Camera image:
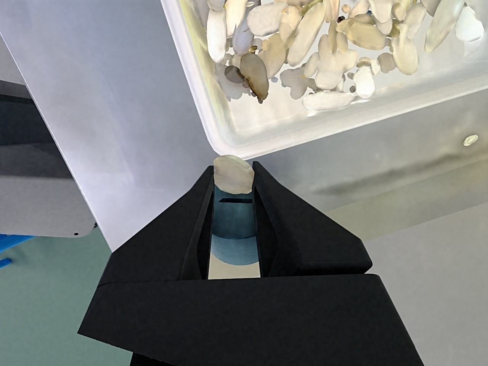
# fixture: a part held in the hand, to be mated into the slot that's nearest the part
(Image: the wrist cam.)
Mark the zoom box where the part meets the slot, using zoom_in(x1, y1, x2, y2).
zoom_in(160, 90, 300, 230)
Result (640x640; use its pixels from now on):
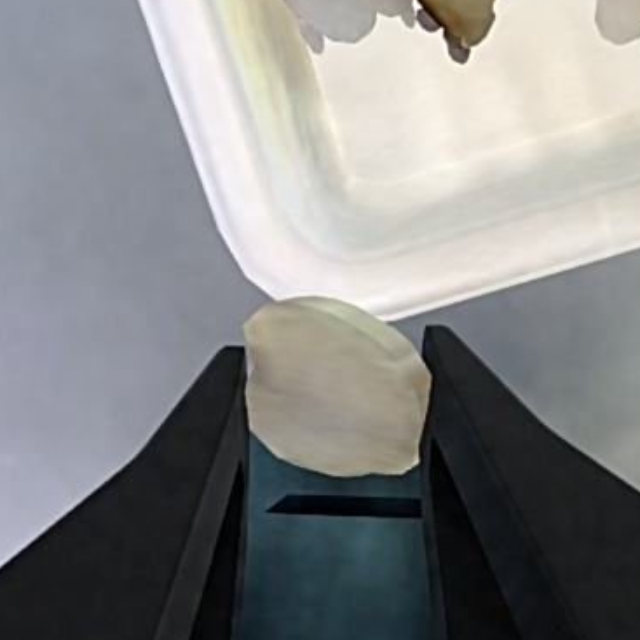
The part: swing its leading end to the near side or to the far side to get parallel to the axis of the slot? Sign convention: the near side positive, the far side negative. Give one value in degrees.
22
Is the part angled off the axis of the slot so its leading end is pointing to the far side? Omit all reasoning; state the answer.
Yes
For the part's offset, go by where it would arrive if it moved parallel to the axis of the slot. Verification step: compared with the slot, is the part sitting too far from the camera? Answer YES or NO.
YES
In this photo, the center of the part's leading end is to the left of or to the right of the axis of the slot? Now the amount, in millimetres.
0.4 mm left
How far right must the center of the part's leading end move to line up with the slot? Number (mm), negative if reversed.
0.4
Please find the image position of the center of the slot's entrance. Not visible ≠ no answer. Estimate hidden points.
[357, 506]
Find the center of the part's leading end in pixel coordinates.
[350, 471]
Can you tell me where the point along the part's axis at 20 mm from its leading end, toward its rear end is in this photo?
[337, 413]
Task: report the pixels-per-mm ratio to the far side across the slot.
5.1
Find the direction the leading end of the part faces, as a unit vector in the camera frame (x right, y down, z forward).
[0.05, 0.42, 0.91]
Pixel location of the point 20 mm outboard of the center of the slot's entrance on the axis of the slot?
[344, 405]
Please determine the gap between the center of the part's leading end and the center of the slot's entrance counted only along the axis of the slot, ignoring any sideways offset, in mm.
2.3
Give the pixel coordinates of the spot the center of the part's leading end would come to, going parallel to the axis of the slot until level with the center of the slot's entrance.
[351, 481]
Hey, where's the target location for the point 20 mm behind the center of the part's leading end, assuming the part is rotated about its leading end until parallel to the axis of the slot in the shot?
[335, 368]
